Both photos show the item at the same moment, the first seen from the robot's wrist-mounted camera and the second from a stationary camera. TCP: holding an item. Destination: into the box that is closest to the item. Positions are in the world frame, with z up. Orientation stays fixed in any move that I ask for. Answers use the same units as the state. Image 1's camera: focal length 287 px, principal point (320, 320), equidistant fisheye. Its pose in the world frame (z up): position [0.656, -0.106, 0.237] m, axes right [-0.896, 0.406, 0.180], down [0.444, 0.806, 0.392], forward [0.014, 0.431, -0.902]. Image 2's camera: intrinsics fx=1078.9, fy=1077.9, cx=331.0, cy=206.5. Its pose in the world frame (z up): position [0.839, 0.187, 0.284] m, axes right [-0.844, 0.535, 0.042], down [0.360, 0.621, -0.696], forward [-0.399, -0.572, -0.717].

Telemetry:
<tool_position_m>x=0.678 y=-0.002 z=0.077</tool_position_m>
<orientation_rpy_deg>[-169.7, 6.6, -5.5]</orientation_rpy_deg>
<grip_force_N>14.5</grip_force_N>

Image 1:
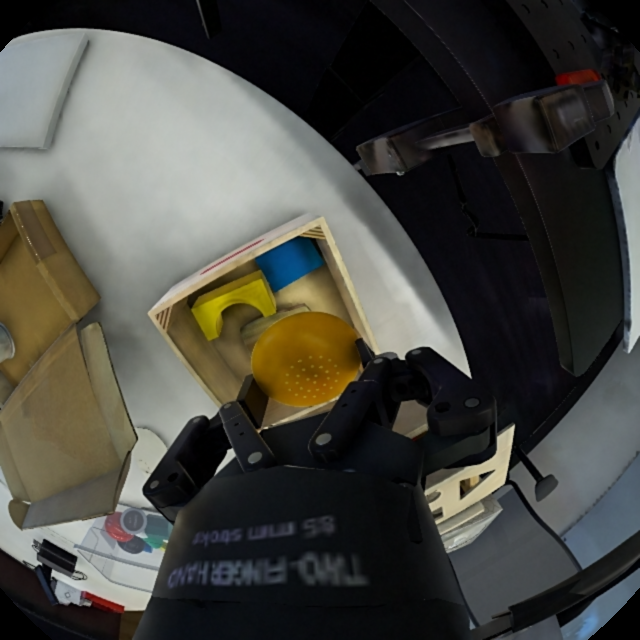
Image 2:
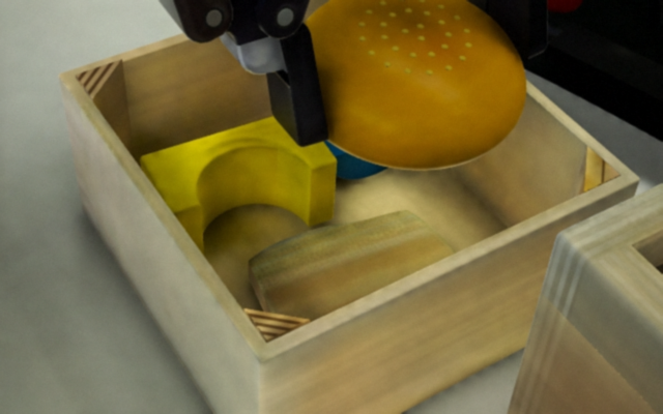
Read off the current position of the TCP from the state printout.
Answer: x=0.678 y=-0.002 z=0.077
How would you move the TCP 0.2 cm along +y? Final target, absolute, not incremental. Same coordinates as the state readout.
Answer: x=0.678 y=0.000 z=0.077
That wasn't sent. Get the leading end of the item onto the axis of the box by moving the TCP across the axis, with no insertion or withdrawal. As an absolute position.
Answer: x=0.695 y=-0.011 z=0.077
